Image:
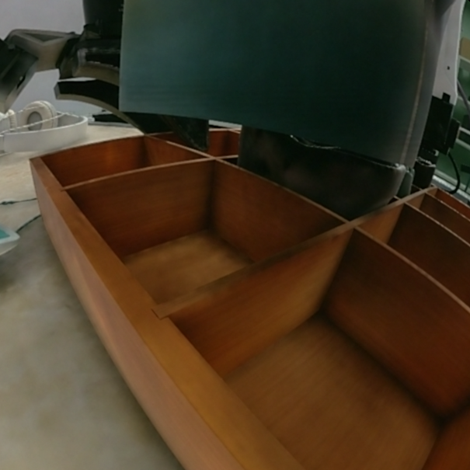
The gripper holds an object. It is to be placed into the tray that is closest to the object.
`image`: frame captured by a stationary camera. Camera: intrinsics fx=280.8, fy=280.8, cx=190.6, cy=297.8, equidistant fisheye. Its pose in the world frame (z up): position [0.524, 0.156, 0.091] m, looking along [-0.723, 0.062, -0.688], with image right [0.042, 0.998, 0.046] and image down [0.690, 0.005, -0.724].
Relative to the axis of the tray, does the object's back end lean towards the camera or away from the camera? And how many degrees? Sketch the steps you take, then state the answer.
If it were straight, the object would be seen about 84° from end-on
It's seen about 88° from end-on
Its back end leans 88 - 84 = 4° away from the camera, so its bottom points towards the camera
=> away, 4°
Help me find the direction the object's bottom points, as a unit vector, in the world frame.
[0.06, -0.04, -1.00]
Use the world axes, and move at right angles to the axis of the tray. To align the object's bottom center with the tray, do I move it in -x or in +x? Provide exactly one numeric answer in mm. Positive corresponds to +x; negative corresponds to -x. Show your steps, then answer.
Move right ≈ -21.3 mm, along [0.20, 0.98, 0.00]
Move away from the camera ≈ 9.3 mm, along [-0.98, 0.20, 0.00]
x: -21.3 × 0.2 + 9.3 × -0.98 = -13.4 mm
=> -13.4
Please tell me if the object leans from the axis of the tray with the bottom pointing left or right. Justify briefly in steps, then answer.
Bottom at (274, 124)
30 mm back along its center line: (288, 32)
If it were straight, that would be at (286, 30)
The difference has a component of 3.5 px right
At about 3.63 px/mm, that's 3.5 / 3.63 = 1.0 mm
Its back end leans asin(1.0 / 30) = 2° that way, so its bottom points left
=> left
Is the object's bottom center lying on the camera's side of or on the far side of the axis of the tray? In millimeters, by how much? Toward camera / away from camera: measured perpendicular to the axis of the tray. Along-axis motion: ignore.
camera's side, 9.3 mm
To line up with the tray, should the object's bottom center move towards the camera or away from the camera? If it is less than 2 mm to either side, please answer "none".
away
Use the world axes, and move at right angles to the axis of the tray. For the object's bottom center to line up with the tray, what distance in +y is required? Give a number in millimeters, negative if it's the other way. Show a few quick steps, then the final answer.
Move right ≈ -21.3 mm, along [0.20, 0.98, 0.00]
Move away from the camera ≈ 9.3 mm, along [-0.98, 0.20, 0.00]
y: -21.3 × 0.98 + 9.3 × 0.2 = -19.0 mm
=> -19.0
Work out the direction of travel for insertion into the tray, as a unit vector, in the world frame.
[0.00, 0.00, -1.00]
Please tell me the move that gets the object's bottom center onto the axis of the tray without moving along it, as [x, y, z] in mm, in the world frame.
[-13.5, -18.9, 0.0]
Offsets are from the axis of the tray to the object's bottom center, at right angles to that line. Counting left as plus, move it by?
21.3 mm
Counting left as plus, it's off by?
-21.3 mm
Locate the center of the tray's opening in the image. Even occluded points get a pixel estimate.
(200, 198)
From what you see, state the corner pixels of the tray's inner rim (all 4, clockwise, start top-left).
(63, 190), (215, 159), (347, 224), (159, 307)
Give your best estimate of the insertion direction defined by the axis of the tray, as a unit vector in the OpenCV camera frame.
[-0.05, 0.72, 0.69]
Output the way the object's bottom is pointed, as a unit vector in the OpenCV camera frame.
[-0.09, 0.76, 0.64]
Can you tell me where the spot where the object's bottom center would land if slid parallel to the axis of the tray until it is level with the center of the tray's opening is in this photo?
(258, 216)
